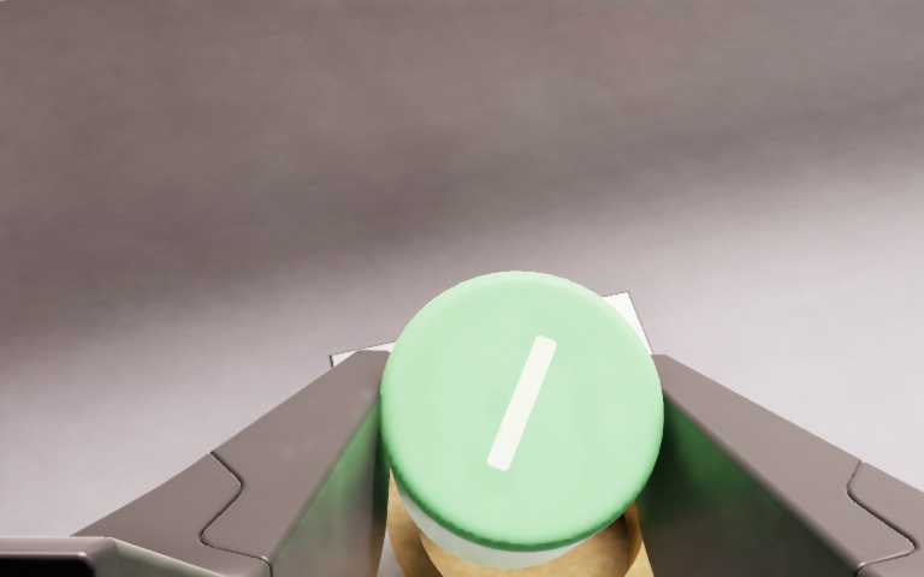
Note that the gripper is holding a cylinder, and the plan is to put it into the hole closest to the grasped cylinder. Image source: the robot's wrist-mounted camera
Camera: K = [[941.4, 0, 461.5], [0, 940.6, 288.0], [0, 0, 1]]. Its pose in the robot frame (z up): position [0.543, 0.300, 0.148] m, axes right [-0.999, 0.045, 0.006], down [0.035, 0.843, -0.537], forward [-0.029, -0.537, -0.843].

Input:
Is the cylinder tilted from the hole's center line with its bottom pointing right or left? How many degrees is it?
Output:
left, 3 deg
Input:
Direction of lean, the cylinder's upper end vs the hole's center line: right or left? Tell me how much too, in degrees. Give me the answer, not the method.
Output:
right, 3 deg
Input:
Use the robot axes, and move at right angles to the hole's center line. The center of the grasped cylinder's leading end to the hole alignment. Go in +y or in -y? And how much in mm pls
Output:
+y, 0.4 mm
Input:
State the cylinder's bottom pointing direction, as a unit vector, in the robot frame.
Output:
[0.00, -0.22, -0.98]
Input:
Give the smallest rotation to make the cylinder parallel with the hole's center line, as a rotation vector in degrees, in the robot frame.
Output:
[13, 0, 0]
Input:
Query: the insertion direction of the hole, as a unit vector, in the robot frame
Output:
[0.00, 0.00, -1.00]
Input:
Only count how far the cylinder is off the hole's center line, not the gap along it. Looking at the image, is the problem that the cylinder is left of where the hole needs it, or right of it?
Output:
It's left of it.
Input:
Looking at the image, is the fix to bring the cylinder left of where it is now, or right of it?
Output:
The fix is to bring it right.
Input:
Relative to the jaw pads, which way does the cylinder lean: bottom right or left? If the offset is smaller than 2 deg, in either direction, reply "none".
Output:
none
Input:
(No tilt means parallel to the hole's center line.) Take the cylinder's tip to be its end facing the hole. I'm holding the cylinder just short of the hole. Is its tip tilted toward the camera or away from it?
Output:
Away from the camera.
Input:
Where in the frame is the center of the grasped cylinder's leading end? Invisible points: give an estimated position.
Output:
(504, 452)
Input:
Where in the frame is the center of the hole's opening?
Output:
(530, 497)
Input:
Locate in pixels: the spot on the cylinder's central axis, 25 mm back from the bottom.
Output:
(519, 409)
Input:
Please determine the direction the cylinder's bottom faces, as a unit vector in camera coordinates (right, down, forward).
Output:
[-0.02, 0.34, 0.94]
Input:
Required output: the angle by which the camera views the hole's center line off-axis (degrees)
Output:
20 deg
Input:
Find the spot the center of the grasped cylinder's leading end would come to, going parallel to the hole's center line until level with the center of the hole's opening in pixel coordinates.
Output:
(499, 495)
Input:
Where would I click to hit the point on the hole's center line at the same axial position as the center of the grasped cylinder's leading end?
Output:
(538, 454)
